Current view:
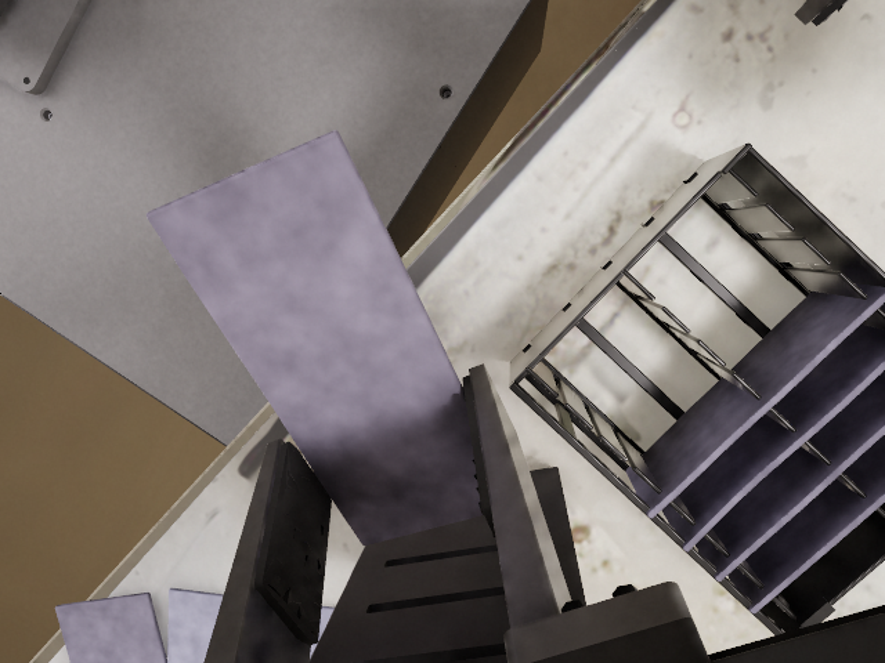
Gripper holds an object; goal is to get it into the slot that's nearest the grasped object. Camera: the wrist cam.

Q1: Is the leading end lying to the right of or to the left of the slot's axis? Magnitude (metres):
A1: Right, 0.0013 m
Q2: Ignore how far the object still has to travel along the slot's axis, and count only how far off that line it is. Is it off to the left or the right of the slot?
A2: right
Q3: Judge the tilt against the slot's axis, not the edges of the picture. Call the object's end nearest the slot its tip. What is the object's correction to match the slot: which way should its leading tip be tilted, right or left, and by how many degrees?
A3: Left, 14.3 degrees
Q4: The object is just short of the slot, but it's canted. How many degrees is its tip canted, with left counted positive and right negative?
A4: -14.3°
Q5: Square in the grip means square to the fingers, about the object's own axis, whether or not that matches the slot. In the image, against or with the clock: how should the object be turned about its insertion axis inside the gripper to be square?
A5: against the clock
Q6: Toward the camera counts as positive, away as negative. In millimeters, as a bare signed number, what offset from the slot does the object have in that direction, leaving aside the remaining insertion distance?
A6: 3.3
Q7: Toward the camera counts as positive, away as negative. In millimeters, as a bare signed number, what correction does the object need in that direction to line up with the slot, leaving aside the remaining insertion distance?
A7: -3.3
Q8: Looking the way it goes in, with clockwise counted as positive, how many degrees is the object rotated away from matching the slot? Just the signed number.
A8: +5.0
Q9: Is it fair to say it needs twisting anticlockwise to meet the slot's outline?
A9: Yes
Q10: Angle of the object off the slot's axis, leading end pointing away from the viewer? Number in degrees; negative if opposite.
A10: 19.2
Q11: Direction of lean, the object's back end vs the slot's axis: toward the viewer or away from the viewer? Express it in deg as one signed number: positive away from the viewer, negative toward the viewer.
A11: -19.2
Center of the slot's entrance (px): (449, 597)
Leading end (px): (439, 524)
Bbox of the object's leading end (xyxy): [365, 501, 516, 547]
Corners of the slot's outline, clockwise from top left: (368, 604), (534, 582), (535, 590), (365, 613)
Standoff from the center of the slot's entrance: 0.0231 m
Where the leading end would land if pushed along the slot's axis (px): (455, 602)
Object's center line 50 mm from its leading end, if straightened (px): (402, 349)
